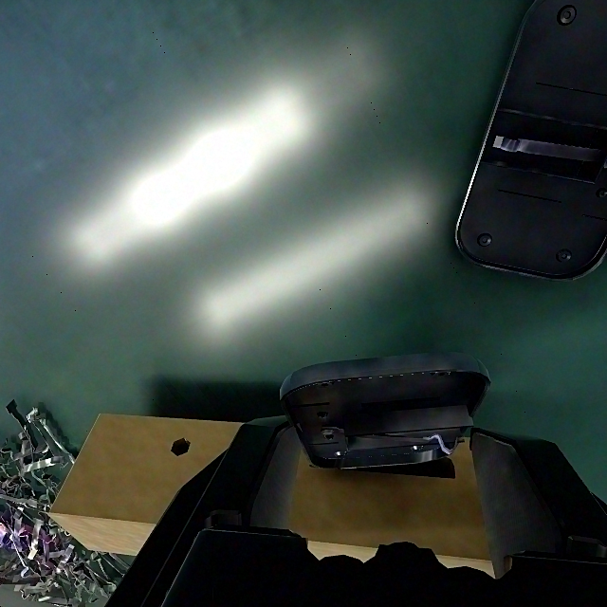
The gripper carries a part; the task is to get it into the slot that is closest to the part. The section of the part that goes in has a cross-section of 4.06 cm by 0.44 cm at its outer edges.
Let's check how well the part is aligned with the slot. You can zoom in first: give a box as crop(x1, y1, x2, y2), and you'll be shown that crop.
crop(240, 170, 600, 530)
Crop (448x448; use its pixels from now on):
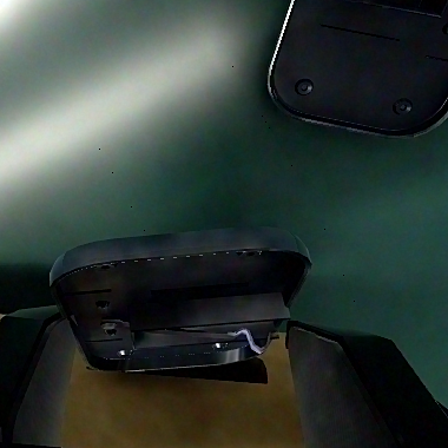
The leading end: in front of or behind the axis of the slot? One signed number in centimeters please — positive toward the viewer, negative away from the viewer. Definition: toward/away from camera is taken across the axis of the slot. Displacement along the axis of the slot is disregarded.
0.0
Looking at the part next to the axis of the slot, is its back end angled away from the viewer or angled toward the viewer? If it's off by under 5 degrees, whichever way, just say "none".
toward
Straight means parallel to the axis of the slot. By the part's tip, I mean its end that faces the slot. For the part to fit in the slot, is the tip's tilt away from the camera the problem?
Yes
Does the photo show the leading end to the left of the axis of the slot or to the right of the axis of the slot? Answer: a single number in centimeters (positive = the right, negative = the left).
0.0
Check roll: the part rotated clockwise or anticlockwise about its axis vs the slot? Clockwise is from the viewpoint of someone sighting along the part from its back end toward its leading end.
anticlockwise
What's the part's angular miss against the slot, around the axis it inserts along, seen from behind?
9.0 degrees counterclockwise
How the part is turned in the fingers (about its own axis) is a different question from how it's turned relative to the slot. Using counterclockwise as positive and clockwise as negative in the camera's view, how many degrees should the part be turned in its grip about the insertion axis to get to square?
-7.8°
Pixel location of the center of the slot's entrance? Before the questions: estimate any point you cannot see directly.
(174, 363)
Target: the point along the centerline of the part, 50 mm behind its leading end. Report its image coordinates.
(175, 288)
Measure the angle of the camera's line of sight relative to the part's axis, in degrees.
13.4 degrees
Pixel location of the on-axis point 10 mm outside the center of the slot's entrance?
(175, 342)
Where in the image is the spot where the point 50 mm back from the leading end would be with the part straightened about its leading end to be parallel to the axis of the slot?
(172, 226)
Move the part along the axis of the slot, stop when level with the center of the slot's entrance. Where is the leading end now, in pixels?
(173, 362)
